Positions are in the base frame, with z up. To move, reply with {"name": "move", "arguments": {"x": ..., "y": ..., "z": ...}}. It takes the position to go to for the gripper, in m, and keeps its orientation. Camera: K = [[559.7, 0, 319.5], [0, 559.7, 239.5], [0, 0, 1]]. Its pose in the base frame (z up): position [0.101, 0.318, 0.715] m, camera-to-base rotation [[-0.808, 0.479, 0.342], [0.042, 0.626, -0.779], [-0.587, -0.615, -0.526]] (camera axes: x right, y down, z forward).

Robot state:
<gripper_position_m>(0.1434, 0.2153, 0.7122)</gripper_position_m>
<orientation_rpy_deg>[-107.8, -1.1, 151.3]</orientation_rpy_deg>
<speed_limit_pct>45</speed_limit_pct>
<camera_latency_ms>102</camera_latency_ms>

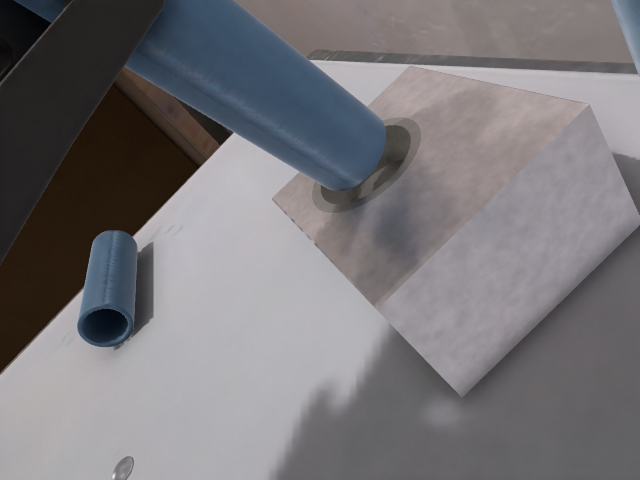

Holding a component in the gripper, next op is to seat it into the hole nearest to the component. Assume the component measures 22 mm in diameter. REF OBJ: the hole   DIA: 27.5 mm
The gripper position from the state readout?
(0.1434, 0.2153, 0.7122)
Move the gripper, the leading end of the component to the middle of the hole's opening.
{"name": "move", "arguments": {"x": 0.1430, "y": 0.2143, "z": 0.7068}}
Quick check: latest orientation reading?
[-107.8, -1.1, 151.3]
